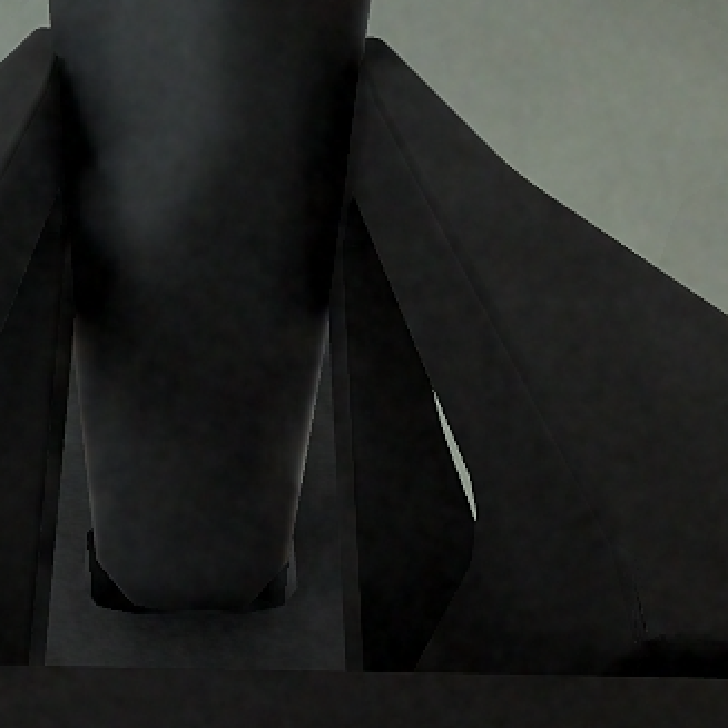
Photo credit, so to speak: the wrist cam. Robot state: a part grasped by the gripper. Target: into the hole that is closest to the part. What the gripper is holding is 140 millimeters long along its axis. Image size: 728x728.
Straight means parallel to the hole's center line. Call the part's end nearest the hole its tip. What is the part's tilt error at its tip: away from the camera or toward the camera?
The tip is off by 2.7° toward the camera.
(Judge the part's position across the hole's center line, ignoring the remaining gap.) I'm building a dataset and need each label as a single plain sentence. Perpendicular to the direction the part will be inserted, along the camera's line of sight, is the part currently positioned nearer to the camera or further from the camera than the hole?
It is positioned nearer to the camera.
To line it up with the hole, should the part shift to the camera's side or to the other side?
the other side
